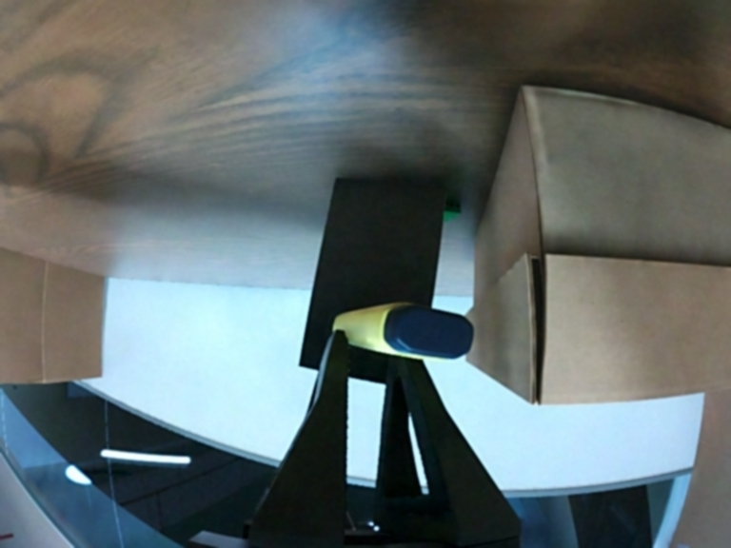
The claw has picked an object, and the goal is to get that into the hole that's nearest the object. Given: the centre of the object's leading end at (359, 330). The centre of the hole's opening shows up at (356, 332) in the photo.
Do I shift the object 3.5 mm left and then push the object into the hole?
Not yet. Tilt the object's rear end 24° left and 3° up in the image, pivoting on its leading end. Then make that move, and guide it straight in.
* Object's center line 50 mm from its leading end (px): (392, 331)
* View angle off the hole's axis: 13°
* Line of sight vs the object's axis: 12°
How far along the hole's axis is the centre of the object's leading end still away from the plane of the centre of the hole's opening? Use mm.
Hard to tell when looking along the axis: about 7 to 24 mm. A look from the side would help.
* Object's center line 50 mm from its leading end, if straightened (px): (324, 324)
